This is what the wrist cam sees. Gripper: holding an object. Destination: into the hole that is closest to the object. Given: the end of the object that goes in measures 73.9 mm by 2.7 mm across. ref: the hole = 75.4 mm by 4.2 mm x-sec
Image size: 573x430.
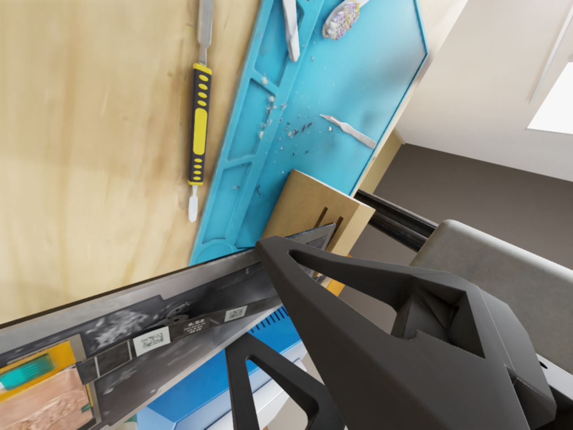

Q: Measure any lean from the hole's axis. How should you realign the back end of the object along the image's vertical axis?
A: Tilt it up
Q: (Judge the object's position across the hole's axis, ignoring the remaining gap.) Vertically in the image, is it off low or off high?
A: Low
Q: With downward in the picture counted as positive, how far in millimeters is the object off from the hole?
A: +4.9 mm
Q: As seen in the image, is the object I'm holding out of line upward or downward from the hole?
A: downward
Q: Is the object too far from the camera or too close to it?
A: Too close to the camera, by 1.9 mm.
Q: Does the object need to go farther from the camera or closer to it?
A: Farther from the camera, by 1.9 mm.
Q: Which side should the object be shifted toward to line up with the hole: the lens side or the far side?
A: the far side
